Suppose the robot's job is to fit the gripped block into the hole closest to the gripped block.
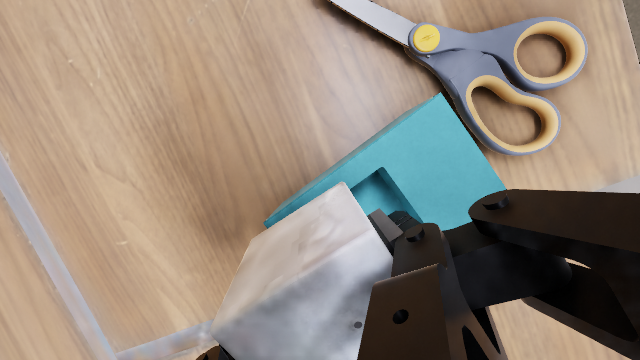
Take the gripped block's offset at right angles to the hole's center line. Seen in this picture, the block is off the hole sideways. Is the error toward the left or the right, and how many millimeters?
Toward the left, 23.1 mm

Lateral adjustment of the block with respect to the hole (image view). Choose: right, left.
Right

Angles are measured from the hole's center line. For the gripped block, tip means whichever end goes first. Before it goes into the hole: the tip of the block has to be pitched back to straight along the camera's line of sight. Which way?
Away from the lens

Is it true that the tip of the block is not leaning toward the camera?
No

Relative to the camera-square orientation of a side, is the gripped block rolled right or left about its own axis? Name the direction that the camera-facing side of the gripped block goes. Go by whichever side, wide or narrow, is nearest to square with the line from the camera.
Left

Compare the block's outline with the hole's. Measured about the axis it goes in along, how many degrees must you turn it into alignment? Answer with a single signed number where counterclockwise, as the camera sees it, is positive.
+4 degrees

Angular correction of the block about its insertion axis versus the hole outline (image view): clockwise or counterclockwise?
counterclockwise

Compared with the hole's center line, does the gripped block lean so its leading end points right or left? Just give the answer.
Left
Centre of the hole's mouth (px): (369, 241)
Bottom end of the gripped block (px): (325, 250)
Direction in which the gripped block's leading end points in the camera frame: [-0.06, -0.24, 0.97]
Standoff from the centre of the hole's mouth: 6.5 mm
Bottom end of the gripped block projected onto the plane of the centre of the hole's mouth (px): (326, 245)
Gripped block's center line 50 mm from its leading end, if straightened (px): (322, 320)
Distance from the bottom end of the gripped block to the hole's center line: 23.2 mm
